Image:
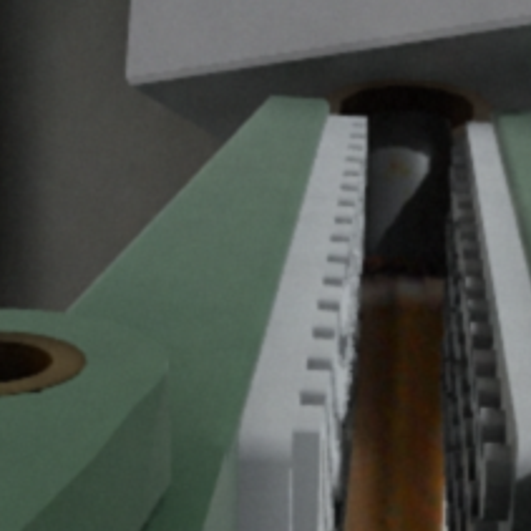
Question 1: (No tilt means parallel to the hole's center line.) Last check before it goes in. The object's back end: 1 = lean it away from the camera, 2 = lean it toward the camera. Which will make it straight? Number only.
2
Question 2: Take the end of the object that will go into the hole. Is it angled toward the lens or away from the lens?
Toward the lens
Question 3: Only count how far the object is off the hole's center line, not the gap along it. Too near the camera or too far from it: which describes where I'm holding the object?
Too near the camera.
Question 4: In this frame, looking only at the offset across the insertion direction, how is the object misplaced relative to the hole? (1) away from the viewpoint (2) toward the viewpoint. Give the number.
2
